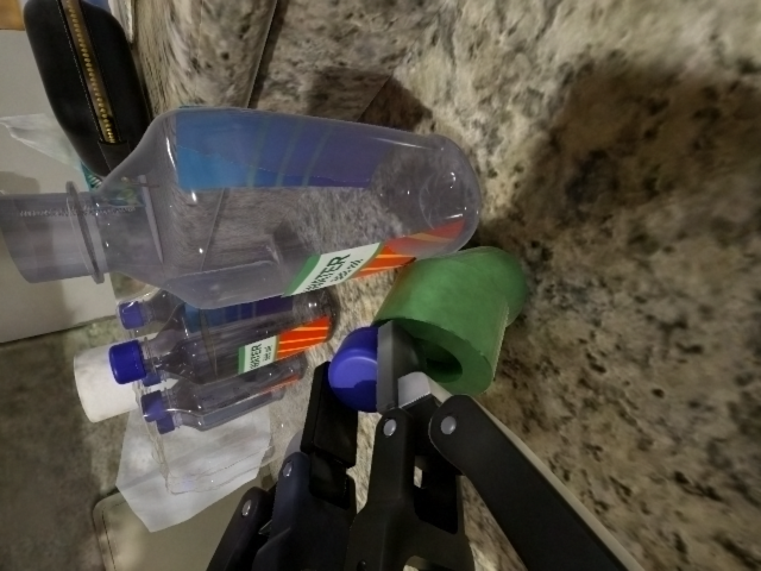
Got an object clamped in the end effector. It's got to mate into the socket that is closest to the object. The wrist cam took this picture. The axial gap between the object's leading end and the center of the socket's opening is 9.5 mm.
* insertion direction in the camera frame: [0.40, -0.69, 0.60]
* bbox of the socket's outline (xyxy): [390, 336, 462, 382]
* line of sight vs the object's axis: 36°
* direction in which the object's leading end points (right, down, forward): [0.23, -0.36, 0.91]
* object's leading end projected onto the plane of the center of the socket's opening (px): (383, 340)
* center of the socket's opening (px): (425, 360)
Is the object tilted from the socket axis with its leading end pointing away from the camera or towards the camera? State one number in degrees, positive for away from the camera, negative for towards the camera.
+28
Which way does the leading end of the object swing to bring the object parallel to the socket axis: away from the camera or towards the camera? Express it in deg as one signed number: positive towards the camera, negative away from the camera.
+28
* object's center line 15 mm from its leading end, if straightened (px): (359, 388)
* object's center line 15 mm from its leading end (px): (365, 379)
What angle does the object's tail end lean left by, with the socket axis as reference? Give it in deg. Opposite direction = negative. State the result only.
-4
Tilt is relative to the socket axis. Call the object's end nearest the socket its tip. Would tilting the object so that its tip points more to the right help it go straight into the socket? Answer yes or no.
yes
